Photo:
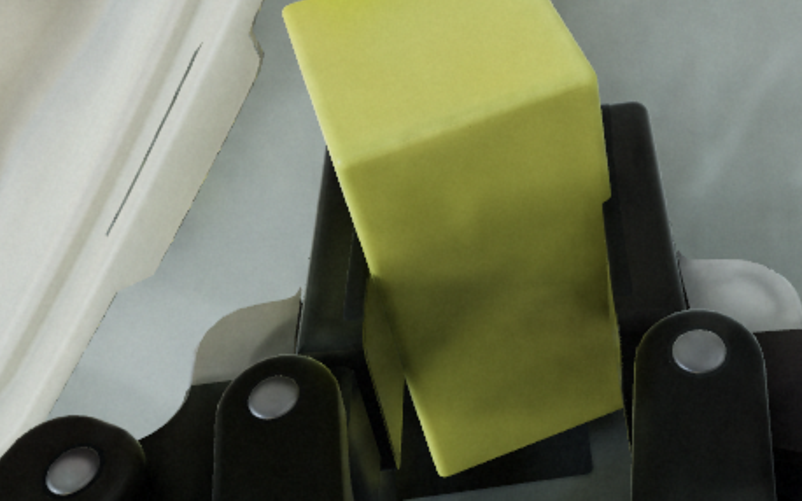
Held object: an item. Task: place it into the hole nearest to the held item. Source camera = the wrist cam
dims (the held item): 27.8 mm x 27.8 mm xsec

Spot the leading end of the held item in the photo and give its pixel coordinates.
[506, 361]
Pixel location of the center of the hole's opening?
[477, 395]
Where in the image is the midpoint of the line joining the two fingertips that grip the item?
[492, 171]
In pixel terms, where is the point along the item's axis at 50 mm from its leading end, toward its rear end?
[446, 105]
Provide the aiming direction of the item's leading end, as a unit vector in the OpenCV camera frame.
[0.13, 0.73, 0.67]
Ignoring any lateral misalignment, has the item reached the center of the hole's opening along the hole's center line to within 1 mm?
no
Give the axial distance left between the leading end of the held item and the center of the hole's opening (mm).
3.6 mm
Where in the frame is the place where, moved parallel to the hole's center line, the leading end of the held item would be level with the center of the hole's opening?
[509, 377]
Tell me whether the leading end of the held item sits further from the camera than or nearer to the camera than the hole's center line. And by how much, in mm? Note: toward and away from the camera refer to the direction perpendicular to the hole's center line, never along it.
further, 1.6 mm
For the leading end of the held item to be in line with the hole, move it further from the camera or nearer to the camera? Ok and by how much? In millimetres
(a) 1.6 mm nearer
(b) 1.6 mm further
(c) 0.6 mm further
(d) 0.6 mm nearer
a
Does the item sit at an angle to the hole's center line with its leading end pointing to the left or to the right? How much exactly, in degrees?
0°
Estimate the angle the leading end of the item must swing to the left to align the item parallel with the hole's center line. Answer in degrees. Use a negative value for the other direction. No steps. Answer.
0
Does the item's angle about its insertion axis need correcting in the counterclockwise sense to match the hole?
No.
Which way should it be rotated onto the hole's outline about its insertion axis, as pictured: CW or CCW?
CW
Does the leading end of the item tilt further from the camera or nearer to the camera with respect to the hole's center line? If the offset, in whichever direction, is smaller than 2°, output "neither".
neither
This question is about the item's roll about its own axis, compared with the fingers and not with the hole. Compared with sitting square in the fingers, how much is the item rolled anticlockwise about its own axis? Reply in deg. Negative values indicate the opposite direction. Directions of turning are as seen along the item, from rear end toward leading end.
17
